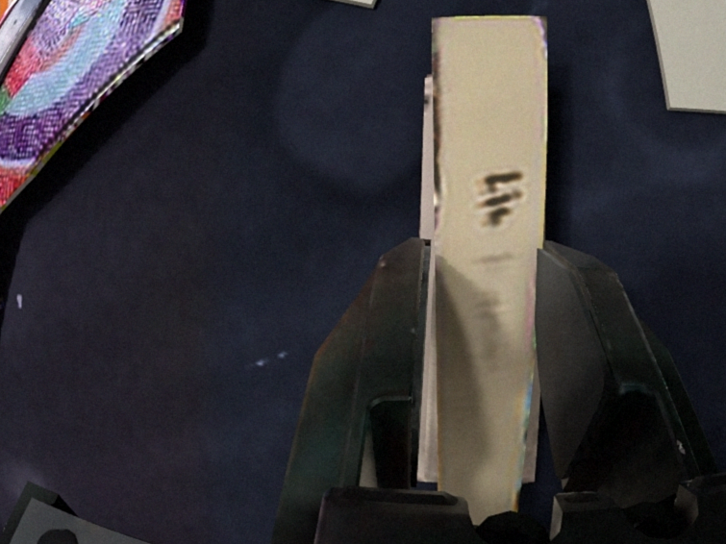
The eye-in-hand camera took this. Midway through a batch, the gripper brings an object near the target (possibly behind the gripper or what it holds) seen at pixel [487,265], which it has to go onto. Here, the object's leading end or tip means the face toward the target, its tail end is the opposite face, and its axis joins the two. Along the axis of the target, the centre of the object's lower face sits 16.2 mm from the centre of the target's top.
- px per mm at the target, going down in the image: 4.0
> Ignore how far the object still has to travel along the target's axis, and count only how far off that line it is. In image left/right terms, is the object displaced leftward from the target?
Yes
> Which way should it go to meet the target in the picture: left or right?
Right
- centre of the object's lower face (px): [484, 267]
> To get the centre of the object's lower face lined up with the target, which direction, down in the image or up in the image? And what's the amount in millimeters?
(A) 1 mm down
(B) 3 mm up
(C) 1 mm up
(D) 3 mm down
C
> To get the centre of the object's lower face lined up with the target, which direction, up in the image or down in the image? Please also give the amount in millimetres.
1 mm up
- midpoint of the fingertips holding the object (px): [485, 248]
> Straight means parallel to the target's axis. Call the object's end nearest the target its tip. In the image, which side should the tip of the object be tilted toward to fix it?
Right
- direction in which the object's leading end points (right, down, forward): [-0.01, 0.11, 0.99]
